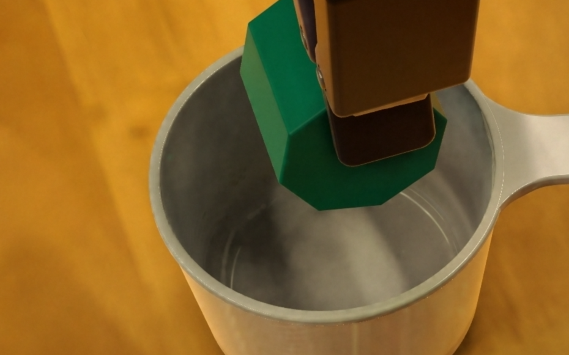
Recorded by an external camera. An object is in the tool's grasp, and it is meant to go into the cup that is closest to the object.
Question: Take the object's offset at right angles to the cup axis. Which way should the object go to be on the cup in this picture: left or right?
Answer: left
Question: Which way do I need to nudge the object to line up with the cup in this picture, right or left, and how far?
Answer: Left, 0.7 mm
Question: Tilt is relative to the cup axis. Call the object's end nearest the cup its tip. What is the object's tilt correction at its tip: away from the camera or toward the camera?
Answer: The tip needs 10° away from the camera.
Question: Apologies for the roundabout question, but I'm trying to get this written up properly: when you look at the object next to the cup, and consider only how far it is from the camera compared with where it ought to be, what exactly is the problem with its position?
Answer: It's too close to the camera
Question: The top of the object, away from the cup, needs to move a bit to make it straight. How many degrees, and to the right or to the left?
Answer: 15° to the left
